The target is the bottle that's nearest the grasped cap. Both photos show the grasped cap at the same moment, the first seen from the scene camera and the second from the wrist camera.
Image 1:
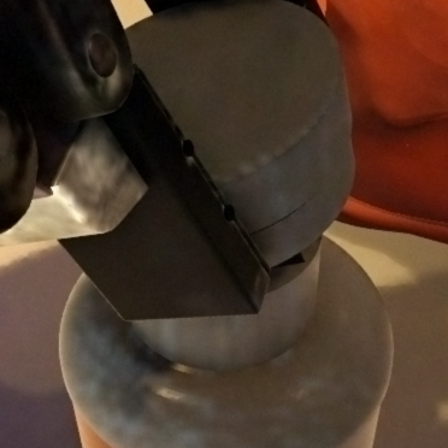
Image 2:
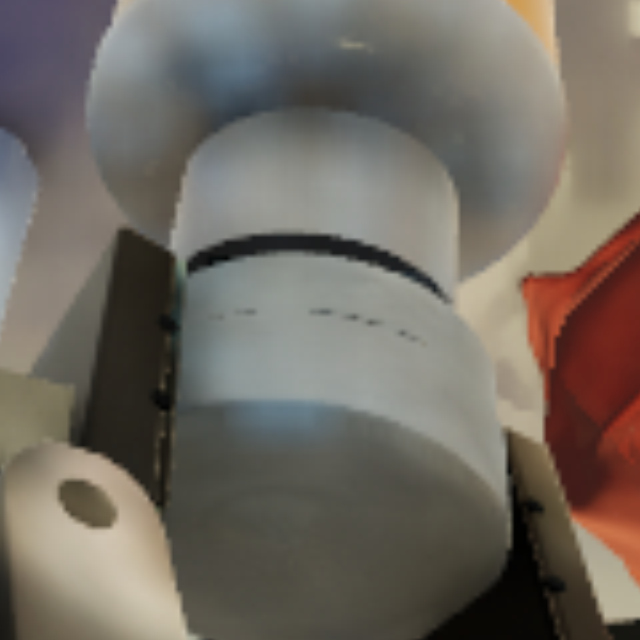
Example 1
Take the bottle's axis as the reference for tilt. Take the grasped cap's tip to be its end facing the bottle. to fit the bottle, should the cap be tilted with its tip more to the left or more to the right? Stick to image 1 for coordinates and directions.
left

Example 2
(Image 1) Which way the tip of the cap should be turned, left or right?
It should be turned to the left.

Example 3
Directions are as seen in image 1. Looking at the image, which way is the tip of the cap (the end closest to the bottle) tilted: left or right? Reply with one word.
right

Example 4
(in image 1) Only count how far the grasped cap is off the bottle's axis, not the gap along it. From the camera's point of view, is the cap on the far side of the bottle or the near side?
The far side

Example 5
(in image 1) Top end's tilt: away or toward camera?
toward

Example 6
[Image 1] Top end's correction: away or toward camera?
away
